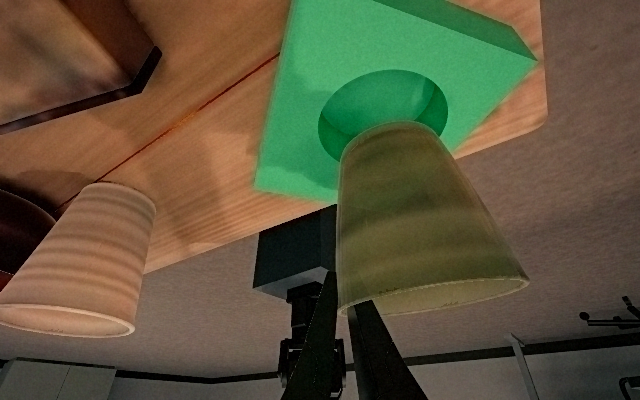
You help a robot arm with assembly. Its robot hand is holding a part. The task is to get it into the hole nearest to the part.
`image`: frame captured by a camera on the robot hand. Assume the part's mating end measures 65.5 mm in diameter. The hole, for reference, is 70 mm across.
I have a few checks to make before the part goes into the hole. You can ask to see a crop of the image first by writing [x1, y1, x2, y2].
[200, 0, 540, 340]
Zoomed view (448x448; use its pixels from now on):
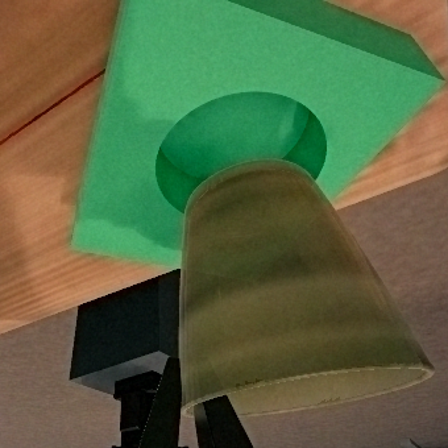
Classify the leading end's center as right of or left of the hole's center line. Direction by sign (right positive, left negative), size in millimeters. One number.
1.0
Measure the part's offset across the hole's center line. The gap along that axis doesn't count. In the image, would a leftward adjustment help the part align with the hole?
Yes
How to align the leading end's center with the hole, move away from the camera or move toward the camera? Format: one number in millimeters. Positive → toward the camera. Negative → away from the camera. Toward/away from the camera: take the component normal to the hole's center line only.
11.1
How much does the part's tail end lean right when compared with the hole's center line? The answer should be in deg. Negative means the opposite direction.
4
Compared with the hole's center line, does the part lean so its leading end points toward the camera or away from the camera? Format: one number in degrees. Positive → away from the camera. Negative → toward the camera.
-9
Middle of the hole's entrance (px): (238, 169)
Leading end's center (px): (246, 200)
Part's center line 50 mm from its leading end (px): (275, 309)
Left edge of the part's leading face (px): (187, 216)
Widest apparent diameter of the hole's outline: 175 px
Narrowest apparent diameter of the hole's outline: 128 px
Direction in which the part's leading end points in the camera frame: [-0.11, -0.88, 0.46]
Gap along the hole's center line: 8.1 mm
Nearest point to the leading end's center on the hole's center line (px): (241, 182)
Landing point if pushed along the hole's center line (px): (244, 187)
